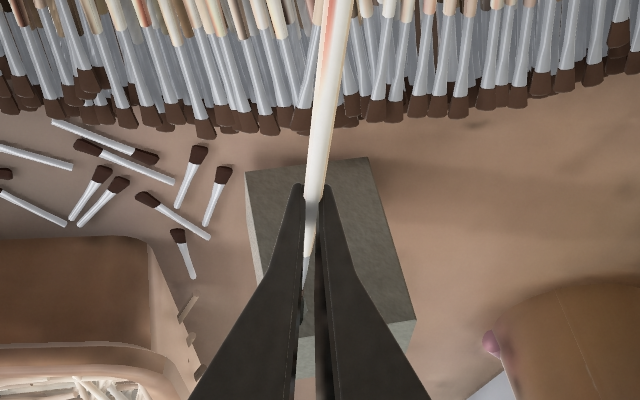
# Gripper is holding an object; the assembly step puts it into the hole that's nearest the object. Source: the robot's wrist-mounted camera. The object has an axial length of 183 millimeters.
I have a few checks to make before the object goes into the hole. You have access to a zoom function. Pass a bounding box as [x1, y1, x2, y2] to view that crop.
[250, 250, 350, 350]
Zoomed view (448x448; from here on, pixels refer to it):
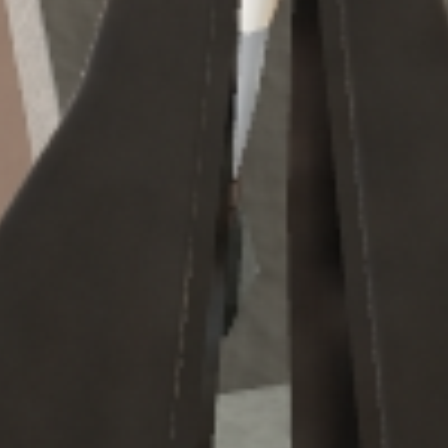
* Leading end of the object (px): (224, 190)
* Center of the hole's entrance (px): (213, 273)
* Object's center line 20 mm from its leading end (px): (235, 108)
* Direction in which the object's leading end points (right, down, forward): [-0.06, 0.39, 0.92]
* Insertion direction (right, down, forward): [-0.05, 0.58, 0.81]
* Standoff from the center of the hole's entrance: 8 mm
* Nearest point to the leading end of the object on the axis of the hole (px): (217, 221)
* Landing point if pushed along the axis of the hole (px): (220, 243)
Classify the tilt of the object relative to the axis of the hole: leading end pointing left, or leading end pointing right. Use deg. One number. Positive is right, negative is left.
-1
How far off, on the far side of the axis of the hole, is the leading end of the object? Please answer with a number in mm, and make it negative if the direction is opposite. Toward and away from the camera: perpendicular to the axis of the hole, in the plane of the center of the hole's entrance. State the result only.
3
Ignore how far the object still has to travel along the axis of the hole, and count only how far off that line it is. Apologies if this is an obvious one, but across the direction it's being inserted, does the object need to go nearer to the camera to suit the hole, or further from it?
nearer
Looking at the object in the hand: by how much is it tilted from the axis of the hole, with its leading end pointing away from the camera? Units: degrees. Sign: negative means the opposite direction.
13
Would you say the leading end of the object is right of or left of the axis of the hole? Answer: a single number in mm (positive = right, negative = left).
0
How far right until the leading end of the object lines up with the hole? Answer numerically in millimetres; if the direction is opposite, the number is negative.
0
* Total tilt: 13°
